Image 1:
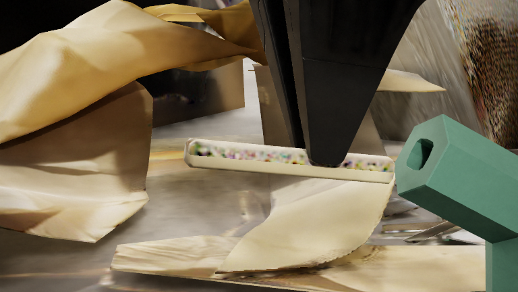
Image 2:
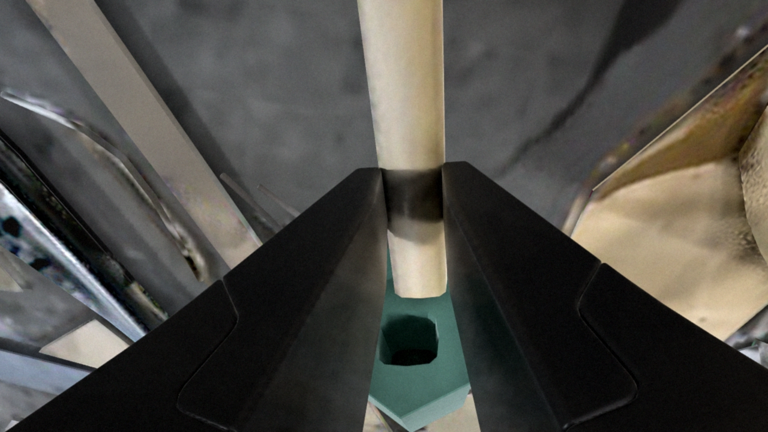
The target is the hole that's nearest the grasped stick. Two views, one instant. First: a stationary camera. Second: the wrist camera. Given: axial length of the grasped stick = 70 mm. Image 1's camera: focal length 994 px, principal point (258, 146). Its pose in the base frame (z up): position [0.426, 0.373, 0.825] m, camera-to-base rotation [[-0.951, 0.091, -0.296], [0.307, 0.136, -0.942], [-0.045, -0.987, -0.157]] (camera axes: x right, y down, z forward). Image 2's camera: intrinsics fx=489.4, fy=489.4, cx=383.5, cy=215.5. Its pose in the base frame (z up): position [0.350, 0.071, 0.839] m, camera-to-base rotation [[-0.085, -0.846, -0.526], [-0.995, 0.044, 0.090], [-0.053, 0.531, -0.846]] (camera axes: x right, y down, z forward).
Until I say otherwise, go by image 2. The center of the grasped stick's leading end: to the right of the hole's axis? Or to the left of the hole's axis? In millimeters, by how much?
right, 4.5 mm
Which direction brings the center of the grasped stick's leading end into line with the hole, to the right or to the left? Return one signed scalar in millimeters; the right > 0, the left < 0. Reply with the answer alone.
-4.5
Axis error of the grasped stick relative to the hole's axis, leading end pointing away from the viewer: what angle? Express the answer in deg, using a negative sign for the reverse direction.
-20.3
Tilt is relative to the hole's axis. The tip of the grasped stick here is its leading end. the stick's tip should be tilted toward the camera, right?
no
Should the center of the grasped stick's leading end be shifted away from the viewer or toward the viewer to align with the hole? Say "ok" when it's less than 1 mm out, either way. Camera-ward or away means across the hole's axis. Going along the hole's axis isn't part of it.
toward
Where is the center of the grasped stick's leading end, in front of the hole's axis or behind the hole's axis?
behind
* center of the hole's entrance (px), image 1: (419, 154)
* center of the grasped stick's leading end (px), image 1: (389, 170)
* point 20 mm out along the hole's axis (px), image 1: (371, 128)
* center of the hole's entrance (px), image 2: (406, 337)
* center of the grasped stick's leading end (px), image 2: (420, 284)
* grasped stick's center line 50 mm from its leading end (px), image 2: (403, 45)
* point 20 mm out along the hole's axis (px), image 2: (399, 309)
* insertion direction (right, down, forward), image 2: [0.10, 0.46, 0.88]
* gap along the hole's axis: 5.8 mm
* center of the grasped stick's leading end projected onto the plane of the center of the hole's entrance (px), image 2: (421, 293)
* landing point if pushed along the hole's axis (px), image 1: (403, 177)
